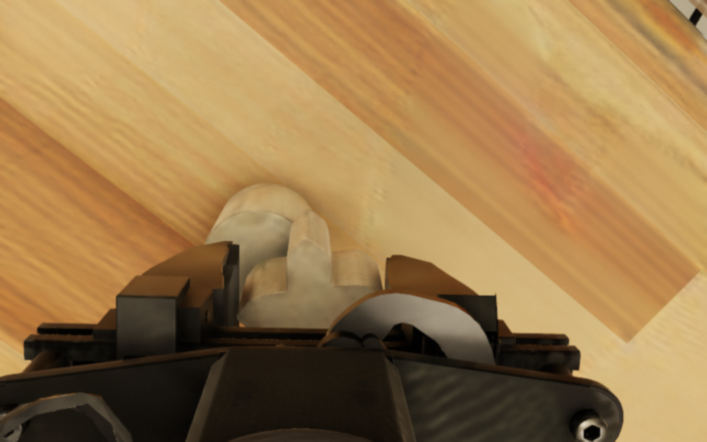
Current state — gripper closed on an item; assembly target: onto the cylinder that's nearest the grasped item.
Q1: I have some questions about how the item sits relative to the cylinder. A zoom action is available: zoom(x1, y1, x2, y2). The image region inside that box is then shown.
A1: zoom(80, 20, 490, 430)
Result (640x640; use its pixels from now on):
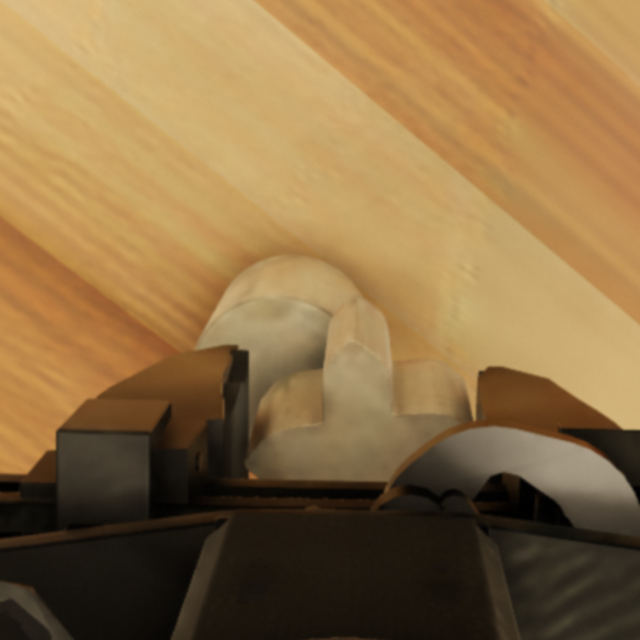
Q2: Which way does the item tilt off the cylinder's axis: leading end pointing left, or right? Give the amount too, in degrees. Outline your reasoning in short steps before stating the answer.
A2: Leading end at [362, 392]
20 mm back along its center line: [361, 440]
If it were straight, that would be at [358, 438]
The difference has a component of 2.9 px right
At about 6.84 px/mm, that's 2.9 / 6.84 = 0.4 mm
Its back end leans asin(0.4 / 20) = 1° that way, so its leading end points left
Answer: 1° left
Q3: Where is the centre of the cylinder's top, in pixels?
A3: [278, 380]
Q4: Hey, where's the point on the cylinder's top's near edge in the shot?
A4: [293, 296]
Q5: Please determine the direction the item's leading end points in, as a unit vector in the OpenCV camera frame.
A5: [-0.04, -0.28, 0.96]
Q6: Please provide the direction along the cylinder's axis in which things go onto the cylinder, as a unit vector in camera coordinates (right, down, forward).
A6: [-0.02, -0.27, 0.96]
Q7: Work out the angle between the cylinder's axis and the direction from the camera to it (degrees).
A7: 20
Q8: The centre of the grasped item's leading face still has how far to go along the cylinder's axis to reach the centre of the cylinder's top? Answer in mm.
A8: 2.2 mm
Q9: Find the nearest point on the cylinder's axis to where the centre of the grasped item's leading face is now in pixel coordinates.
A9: [276, 384]
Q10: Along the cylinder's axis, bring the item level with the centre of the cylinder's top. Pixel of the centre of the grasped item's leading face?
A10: [363, 388]
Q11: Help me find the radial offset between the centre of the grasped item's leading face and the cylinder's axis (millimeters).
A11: 13.9
